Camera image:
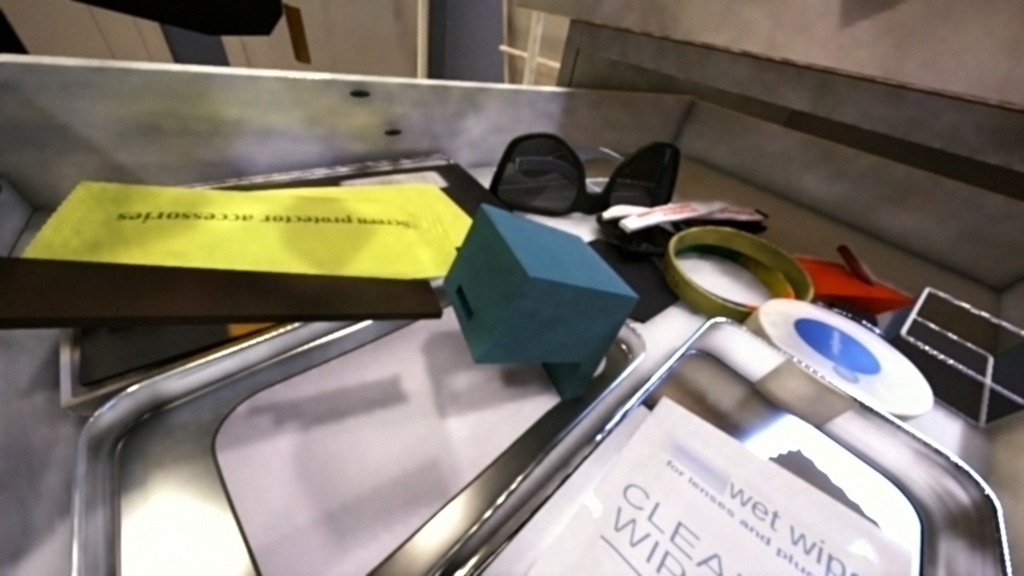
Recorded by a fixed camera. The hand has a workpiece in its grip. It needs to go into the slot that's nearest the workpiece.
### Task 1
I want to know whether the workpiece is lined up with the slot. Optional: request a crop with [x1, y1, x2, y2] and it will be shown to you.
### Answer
[170, 50, 540, 420]
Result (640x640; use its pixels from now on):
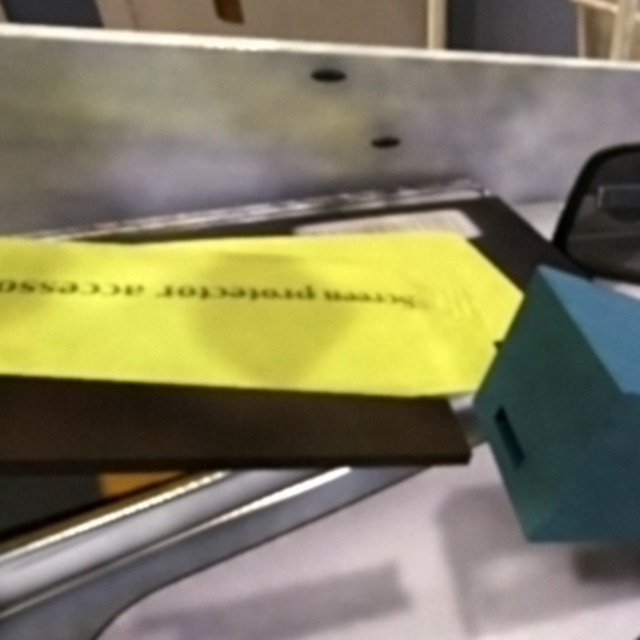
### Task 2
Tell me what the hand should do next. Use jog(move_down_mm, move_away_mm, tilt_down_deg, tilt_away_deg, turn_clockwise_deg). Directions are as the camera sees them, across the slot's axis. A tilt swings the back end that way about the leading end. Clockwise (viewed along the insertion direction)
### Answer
jog(0.1, 3.8, -6, -2, -2)
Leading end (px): (459, 430)
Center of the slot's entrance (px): (508, 437)
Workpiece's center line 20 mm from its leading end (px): (286, 428)
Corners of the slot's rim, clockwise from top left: (501, 404), (525, 457), (516, 473), (493, 419)
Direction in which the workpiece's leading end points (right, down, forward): [0.81, 0.03, 0.58]
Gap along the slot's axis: 9.4 mm
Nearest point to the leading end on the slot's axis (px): (448, 430)
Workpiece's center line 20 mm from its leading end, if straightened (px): (289, 411)
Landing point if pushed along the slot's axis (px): (521, 437)
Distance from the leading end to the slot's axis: 3.8 mm
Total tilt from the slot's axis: 6°
